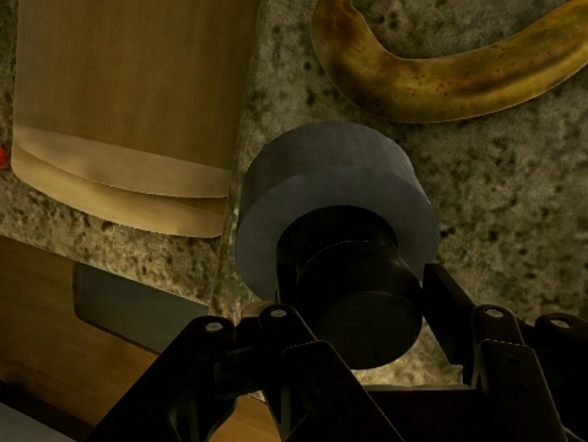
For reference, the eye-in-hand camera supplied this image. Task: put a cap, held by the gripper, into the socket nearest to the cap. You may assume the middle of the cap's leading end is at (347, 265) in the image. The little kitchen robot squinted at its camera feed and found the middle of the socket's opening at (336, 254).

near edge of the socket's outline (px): (326, 206)
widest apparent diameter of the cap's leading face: 103 px
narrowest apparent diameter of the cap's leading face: 81 px
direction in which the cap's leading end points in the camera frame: [-0.02, -0.50, 0.86]
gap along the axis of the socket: 3.6 mm
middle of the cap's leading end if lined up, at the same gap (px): (337, 260)
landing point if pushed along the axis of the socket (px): (346, 259)
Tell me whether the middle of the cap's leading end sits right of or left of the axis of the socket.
right
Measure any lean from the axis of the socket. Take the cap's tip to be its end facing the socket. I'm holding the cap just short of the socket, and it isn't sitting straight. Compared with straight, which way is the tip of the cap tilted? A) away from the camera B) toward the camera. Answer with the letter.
A
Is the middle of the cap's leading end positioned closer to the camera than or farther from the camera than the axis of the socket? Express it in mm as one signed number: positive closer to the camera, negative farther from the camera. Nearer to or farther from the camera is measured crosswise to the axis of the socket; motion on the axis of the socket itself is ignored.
-4.2
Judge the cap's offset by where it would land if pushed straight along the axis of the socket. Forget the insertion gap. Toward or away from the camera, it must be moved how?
Toward the camera
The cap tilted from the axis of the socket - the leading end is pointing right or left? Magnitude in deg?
left, 1°
